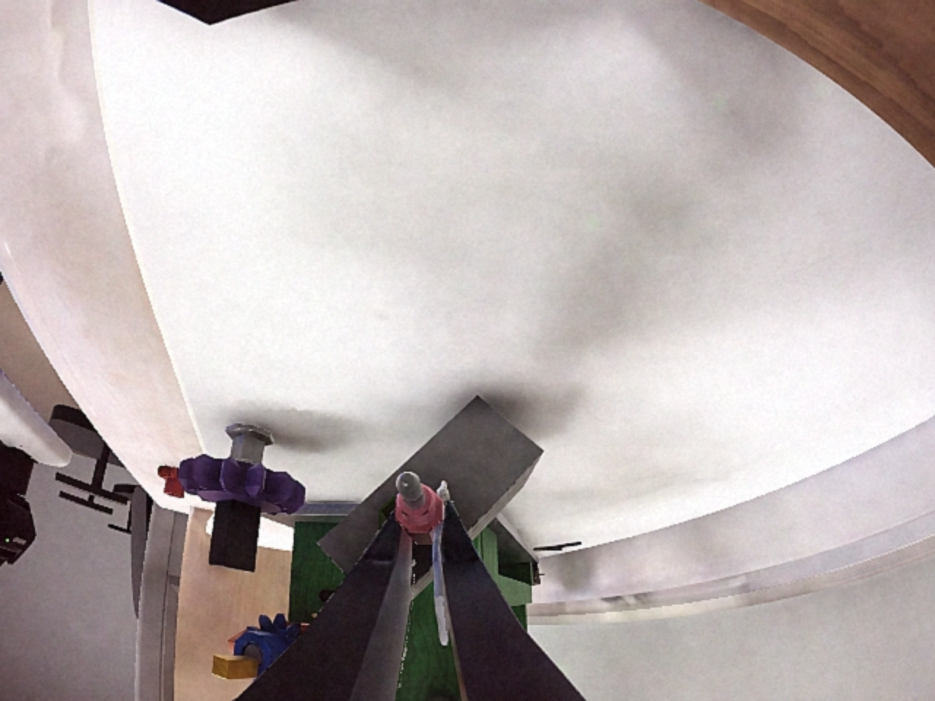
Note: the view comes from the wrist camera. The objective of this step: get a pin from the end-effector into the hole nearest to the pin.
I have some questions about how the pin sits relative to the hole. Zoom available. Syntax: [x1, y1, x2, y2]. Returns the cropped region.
[350, 460, 500, 610]
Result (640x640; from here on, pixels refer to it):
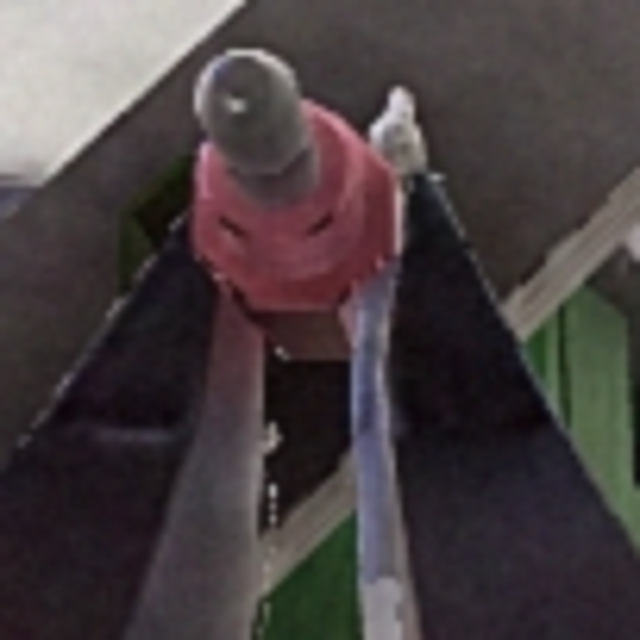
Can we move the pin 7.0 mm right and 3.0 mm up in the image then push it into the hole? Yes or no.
No. That move goes the wrong way. Shift the pin 7.0 mm left and 3.0 mm up in the image. Then push it straight in.
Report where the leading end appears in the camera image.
x=322, y=278
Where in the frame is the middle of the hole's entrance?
x=221, y=253
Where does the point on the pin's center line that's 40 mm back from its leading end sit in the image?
x=247, y=101
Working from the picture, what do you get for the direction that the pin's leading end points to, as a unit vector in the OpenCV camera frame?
[-0.01, 0.53, 0.85]
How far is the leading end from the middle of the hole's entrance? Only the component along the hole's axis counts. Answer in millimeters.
Can't tell exactly from nearly end-on: probably 1 to 15 mm. A side view would settle it.
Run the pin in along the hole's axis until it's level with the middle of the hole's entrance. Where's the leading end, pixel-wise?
x=330, y=302
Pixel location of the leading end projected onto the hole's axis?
x=204, y=224
